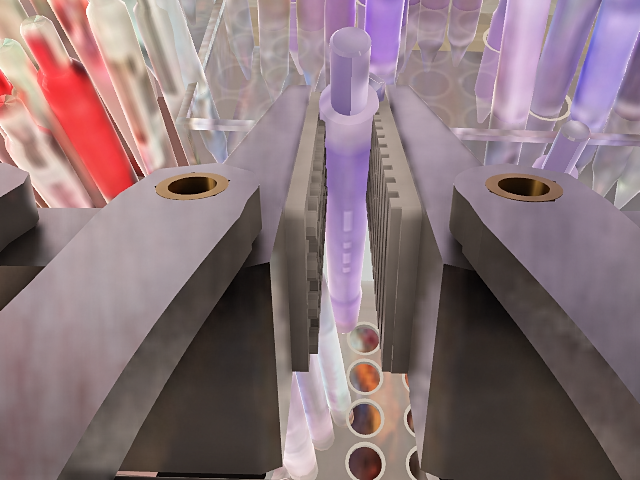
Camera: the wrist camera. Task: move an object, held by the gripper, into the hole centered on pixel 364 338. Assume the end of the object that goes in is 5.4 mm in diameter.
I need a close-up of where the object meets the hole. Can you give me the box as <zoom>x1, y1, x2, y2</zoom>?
<zoom>270, 260, 400, 390</zoom>
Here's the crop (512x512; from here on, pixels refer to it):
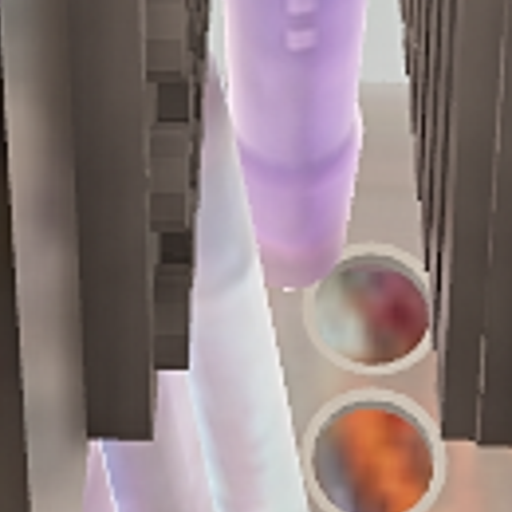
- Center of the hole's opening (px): [372, 307]
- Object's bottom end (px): [287, 284]
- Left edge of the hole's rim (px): [313, 304]
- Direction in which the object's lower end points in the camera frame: [0.03, 0.44, 0.90]
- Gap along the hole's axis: 0.9 mm
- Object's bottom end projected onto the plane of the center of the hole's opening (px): [287, 287]
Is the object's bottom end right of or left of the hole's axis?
Left
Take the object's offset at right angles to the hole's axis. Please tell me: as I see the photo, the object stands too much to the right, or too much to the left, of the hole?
Too much to the left
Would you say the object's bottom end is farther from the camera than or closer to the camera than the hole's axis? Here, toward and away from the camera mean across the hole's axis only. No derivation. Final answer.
Farther
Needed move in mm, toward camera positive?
1.6 mm
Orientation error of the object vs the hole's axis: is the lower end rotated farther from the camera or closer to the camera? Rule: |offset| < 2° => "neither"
Farther
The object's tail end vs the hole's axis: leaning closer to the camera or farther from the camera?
Closer
